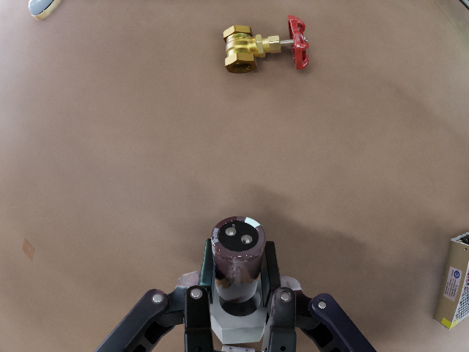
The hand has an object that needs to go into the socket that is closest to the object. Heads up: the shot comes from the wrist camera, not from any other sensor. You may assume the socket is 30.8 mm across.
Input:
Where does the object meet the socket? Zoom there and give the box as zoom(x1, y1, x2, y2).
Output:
zoom(160, 170, 310, 320)
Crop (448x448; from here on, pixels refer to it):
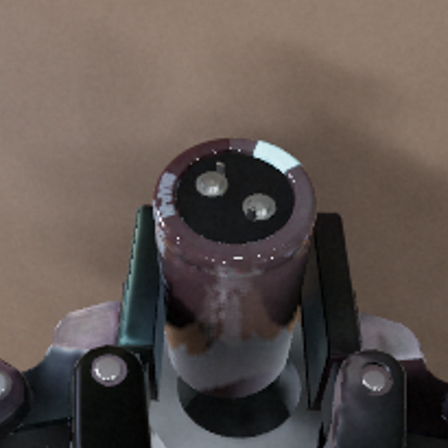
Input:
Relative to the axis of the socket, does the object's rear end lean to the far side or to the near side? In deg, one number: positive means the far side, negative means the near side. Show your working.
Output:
Leading end at (228, 345)
50 mm back along its center line: (233, 228)
If it were straight, that would be at (232, 199)
The difference has a component of 26.5 px to the near side
At about 3.61 px/mm, that's 26.5 / 3.61 = 7.3 mm
Its rear end leans asin(7.3 / 50) = 8° that way, so its leading end points to the far side
Final answer: -8
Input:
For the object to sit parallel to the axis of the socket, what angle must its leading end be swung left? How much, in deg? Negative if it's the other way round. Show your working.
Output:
Leading end at (228, 345)
50 mm back along its center line: (233, 228)
If it were straight, that would be at (232, 199)
The difference has a component of 2.4 px right
At about 5.23 px/mm, that's 2.4 / 5.23 = 0.5 mm
Its rear end leans asin(0.5 / 50) = 1° that way, so its leading end points left
Final answer: -1
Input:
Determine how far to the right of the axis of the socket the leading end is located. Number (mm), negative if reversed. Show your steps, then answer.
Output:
Leading end at (228, 345), socket at (238, 385)
Gap along the axis ≈ 9.7 mm
Pushed straight in, it lands at (227, 366)
Its miss has a component of 11.8 px left
Scale that way ≈ 3.98 px/mm
Offset = 11.8 / 3.98 = 3.0 mm
Final answer: -3.0
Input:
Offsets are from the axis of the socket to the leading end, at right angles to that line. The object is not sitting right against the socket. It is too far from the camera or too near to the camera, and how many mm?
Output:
Too far from the camera, by 5.7 mm.
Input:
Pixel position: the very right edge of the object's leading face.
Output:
(288, 347)
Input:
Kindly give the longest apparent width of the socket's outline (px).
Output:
123 px
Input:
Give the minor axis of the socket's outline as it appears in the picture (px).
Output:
100 px
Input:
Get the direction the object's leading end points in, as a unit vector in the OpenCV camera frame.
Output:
[-0.01, 0.81, 0.59]
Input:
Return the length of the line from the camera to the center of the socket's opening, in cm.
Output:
17.6 cm
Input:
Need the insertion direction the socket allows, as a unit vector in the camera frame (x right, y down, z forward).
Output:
[-0.01, 0.89, 0.46]
